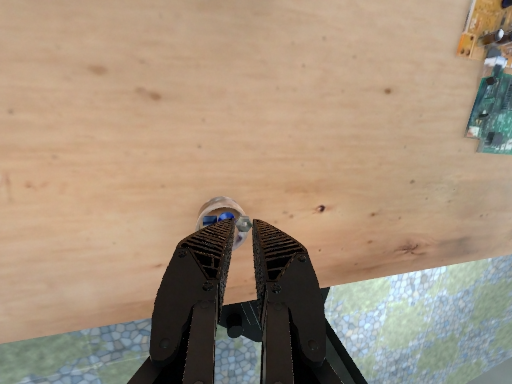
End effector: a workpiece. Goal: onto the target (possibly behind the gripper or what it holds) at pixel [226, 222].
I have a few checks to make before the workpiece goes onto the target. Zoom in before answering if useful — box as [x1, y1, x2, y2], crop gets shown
[190, 160, 290, 260]
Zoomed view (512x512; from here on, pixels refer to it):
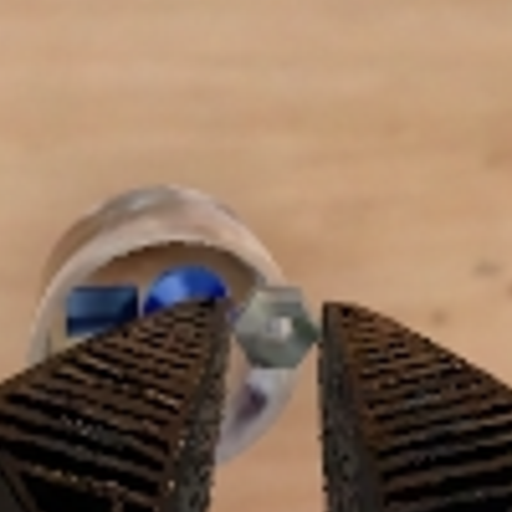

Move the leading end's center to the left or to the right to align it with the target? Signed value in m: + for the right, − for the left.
-0.0133

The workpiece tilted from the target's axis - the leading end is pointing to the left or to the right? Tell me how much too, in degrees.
Unclear from this view: somewhere between 4 degrees left and 34 degrees right. I'd look again from closer, or from another side.

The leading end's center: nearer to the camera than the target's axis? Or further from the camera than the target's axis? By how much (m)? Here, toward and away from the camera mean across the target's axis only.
Nearer, 0.0045 m

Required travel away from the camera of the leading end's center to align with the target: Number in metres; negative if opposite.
0.0045

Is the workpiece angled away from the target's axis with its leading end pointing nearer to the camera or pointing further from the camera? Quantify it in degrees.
Hard to tell from this view: somewhere between 33 degrees nearer and 6 degrees further. A closer look or another angle would help.
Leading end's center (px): (276, 319)
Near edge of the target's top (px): (175, 276)
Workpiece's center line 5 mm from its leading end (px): (275, 334)
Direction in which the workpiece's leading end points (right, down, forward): [-0.04, -0.31, 0.95]
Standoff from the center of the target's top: 0.0204 m
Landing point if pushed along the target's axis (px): (256, 271)
